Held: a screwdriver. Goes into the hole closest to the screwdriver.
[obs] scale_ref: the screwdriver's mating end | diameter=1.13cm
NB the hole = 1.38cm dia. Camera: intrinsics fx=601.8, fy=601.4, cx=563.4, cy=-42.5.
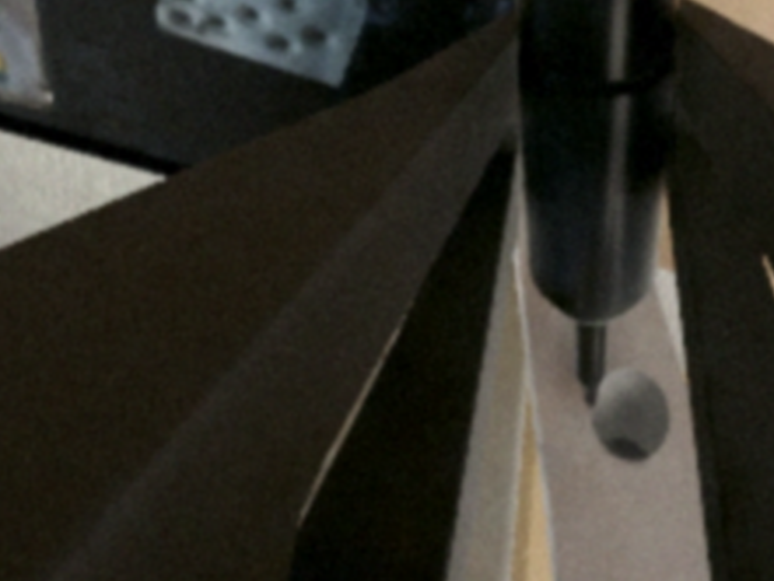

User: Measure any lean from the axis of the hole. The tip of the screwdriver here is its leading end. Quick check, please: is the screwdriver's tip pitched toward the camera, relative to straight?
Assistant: Yes
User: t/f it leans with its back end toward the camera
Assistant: false
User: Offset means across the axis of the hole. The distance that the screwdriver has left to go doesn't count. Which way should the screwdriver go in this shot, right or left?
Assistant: It should go right.
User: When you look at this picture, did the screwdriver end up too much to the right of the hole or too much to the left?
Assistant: left
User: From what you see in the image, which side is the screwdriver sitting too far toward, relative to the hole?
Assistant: The left
